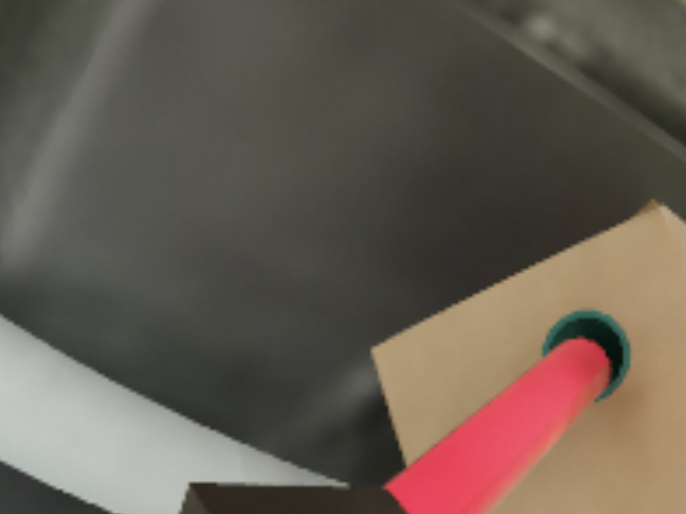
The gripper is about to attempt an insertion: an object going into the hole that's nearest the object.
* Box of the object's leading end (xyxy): [548, 338, 610, 401]
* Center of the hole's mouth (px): [585, 356]
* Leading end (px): [579, 370]

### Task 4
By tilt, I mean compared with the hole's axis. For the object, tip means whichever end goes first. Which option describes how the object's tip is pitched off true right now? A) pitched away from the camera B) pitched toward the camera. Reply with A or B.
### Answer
A

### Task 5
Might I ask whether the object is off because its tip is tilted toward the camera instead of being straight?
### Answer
No

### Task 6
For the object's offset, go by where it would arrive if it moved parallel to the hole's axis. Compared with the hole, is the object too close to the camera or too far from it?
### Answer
Too close

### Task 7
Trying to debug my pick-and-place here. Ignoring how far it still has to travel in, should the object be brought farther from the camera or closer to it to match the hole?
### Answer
Farther
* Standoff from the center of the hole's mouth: 4 mm

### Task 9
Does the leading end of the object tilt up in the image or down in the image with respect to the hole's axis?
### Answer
Up

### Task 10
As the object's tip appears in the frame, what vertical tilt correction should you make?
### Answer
Tip tilted down
